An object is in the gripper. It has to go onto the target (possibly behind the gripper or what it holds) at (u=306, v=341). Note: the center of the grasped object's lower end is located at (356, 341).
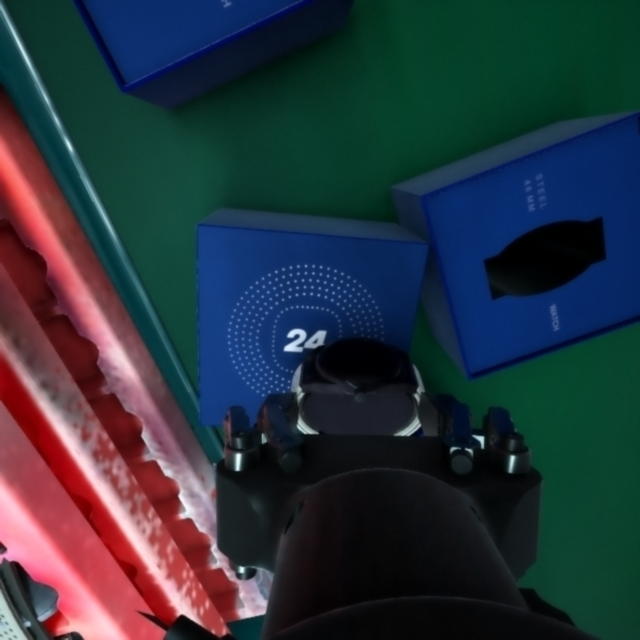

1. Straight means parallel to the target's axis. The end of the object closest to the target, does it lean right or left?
It leans right.

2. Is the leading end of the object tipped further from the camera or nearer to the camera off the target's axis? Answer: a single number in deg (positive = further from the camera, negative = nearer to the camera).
-6
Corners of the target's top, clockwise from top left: (195, 223), (431, 243), (394, 433), (198, 426)
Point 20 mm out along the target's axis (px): (308, 356)
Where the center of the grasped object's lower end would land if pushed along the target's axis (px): (353, 335)
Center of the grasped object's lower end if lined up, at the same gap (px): (307, 347)
